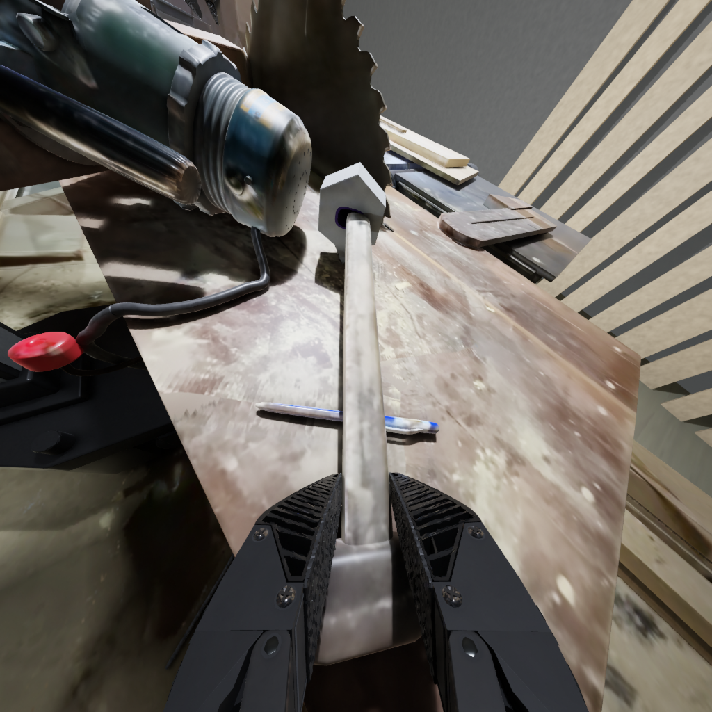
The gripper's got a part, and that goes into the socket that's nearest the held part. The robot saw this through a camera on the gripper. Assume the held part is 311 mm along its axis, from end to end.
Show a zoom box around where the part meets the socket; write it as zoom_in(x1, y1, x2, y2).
zoom_in(310, 190, 410, 290)
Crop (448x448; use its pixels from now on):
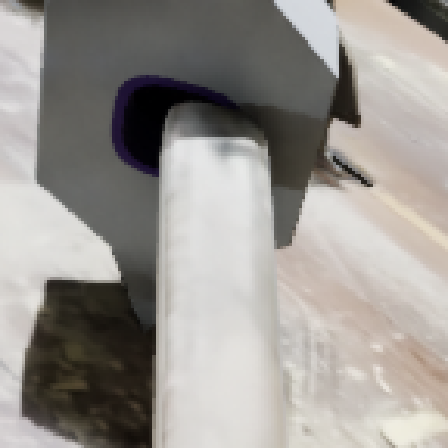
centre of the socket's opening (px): (179, 133)
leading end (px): (213, 137)
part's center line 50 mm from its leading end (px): (217, 271)
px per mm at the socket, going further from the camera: 4.3
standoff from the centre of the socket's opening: 2.3 mm
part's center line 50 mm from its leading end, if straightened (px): (199, 242)
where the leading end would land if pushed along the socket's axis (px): (213, 133)
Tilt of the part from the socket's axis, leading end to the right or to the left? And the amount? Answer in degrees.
left, 6.0 deg
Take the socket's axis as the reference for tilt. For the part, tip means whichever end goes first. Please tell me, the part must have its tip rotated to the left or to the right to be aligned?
To the right.
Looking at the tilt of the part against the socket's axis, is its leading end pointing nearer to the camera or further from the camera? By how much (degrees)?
nearer, 6.7 deg
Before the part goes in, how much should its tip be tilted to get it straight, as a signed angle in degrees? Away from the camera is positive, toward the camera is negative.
+6.7°
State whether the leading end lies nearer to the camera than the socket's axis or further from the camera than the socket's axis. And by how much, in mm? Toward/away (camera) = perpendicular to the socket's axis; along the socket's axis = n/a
nearer, 1.8 mm
